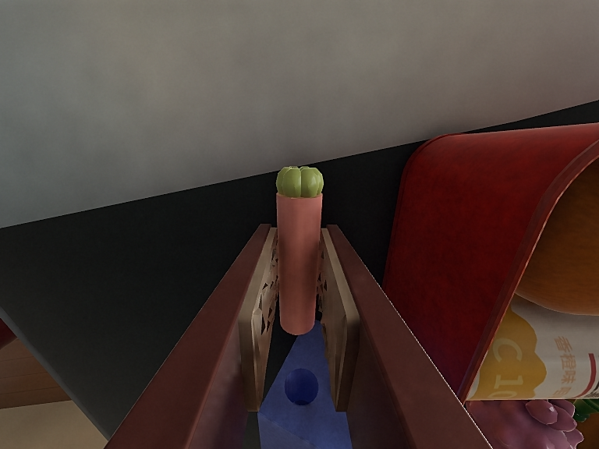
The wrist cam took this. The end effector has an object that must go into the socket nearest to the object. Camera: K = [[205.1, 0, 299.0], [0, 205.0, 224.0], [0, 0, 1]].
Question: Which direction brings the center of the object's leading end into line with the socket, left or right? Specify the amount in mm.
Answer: Right, 2 mm

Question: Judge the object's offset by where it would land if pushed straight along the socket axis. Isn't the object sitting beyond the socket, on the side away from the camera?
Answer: Yes

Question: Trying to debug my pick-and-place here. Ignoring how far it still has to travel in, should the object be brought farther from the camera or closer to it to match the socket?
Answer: Closer

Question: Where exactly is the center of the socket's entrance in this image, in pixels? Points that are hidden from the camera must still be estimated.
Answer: (301, 385)

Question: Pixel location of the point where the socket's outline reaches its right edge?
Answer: (318, 385)

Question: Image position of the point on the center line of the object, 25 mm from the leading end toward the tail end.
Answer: (298, 263)

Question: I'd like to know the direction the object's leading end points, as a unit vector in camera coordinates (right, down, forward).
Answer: [-0.02, 0.94, 0.34]

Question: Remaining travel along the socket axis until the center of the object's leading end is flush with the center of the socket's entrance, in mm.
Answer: 31 mm

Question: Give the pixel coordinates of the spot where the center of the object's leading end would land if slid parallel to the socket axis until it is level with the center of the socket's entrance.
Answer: (297, 380)

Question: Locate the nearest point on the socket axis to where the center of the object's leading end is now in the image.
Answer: (302, 327)
